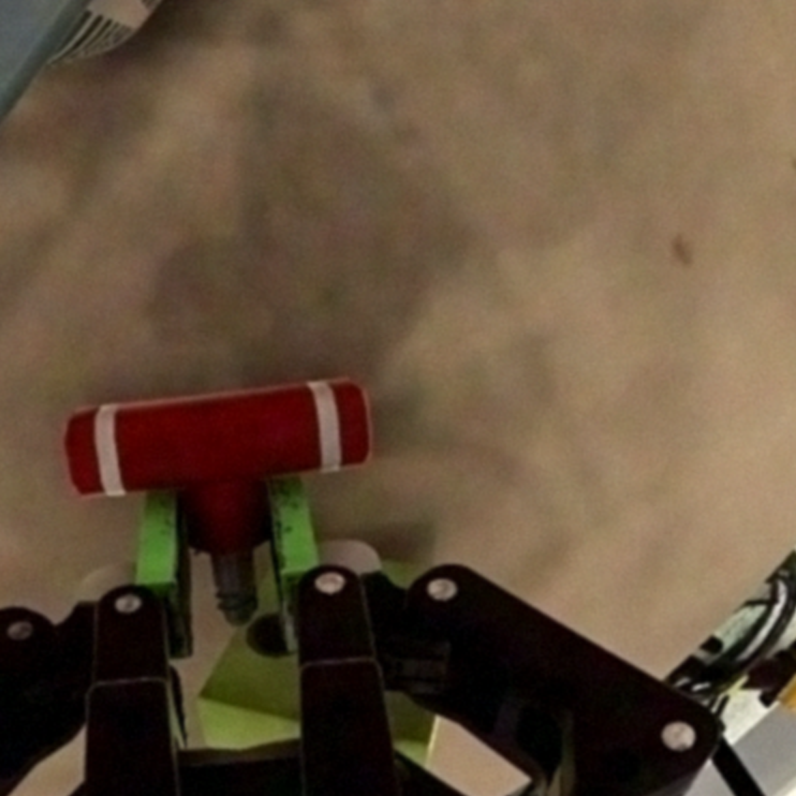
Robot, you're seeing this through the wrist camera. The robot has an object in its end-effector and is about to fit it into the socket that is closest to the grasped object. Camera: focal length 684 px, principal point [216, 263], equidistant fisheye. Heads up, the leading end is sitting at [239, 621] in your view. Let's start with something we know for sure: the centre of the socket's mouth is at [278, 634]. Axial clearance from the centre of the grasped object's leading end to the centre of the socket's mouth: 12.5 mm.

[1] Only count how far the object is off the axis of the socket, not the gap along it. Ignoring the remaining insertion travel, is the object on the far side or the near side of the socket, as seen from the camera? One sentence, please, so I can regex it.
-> It is on the near side.
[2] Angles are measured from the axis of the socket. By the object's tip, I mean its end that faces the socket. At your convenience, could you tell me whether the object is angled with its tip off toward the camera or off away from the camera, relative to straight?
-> Toward
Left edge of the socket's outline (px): [251, 637]
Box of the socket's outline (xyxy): [252, 616, 304, 653]
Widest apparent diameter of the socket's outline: 53 px
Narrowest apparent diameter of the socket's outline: 37 px
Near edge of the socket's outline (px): [280, 653]
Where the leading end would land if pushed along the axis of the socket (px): [244, 654]
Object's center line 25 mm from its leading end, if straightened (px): [229, 543]
